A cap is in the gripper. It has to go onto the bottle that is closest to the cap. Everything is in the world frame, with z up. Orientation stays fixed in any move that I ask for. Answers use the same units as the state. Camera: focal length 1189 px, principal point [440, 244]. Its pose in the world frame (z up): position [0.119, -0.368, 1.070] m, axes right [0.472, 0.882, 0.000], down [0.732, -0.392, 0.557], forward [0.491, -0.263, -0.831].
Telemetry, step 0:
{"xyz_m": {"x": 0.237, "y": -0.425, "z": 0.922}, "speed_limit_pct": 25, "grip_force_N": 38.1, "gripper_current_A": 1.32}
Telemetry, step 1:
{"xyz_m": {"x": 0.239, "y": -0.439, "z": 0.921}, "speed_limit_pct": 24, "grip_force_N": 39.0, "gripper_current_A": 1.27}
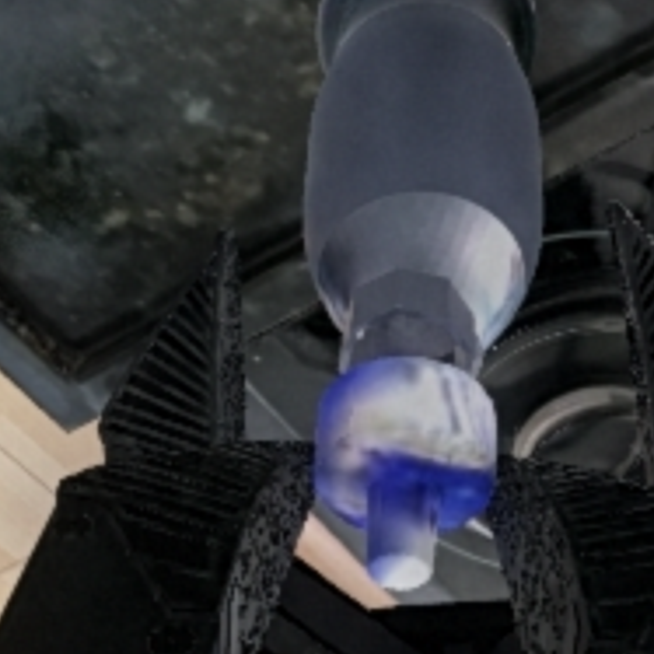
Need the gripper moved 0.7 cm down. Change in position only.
{"x": 0.000, "y": 0.000, "z": -0.007}
